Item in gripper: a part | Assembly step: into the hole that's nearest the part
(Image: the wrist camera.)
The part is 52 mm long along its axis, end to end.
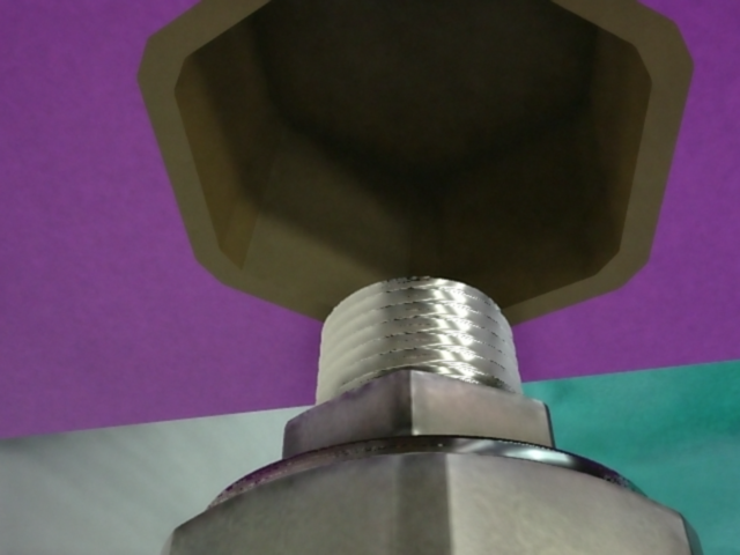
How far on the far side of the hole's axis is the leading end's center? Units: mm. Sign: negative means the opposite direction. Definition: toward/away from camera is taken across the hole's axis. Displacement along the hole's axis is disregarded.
15.8
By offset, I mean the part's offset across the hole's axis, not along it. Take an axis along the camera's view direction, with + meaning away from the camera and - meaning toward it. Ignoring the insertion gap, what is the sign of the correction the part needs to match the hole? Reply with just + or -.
-
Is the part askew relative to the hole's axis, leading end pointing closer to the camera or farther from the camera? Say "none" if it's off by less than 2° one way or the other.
Closer
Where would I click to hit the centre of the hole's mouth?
(409, 176)
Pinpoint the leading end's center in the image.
(415, 335)
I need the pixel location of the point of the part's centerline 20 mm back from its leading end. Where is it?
(423, 514)
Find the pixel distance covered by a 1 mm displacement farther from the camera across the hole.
8.2
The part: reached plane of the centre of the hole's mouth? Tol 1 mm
No
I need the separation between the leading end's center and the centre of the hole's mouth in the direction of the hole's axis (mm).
6.8 mm
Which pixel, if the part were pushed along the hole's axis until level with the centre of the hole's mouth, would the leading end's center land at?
(418, 289)
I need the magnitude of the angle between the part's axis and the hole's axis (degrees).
6°
